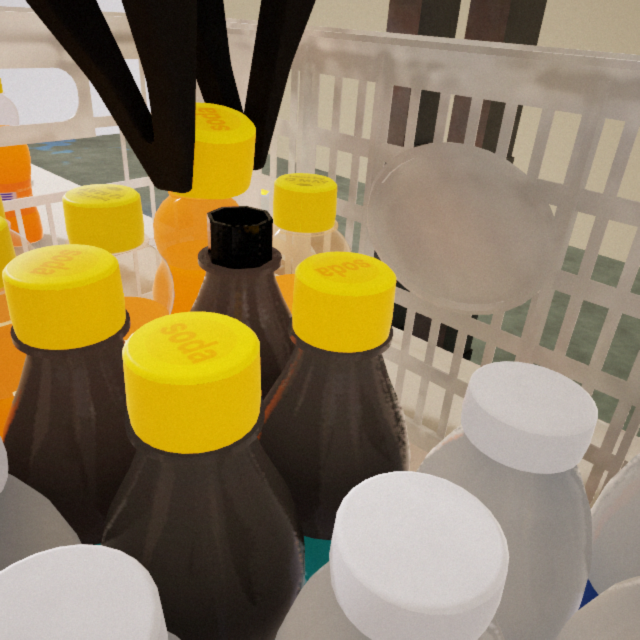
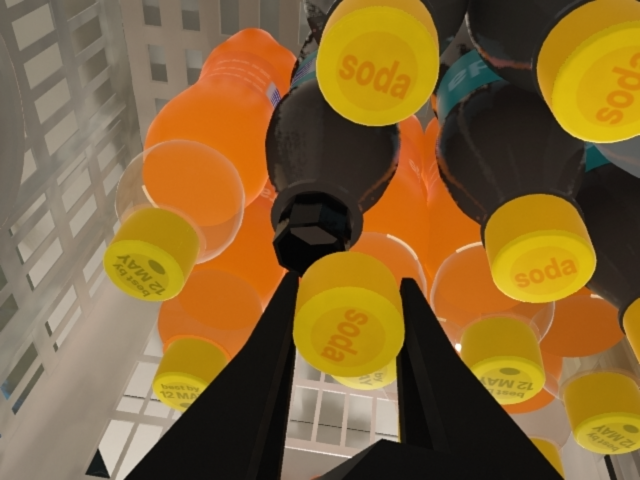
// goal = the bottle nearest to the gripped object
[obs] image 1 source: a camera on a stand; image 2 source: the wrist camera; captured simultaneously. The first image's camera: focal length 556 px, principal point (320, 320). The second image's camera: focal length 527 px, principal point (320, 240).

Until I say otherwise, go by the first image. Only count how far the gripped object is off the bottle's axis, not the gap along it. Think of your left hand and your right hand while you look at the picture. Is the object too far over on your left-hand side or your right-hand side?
It's too far over on the left-hand side.
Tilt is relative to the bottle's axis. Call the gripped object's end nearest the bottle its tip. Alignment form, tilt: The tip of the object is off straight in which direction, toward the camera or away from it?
The tip is off straight by 12° away from the camera.
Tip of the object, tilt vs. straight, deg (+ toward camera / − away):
-12°
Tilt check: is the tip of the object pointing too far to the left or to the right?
left
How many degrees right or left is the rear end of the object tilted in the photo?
5° right.
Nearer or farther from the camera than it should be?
nearer
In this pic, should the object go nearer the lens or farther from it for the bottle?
Farther
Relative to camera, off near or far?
Near
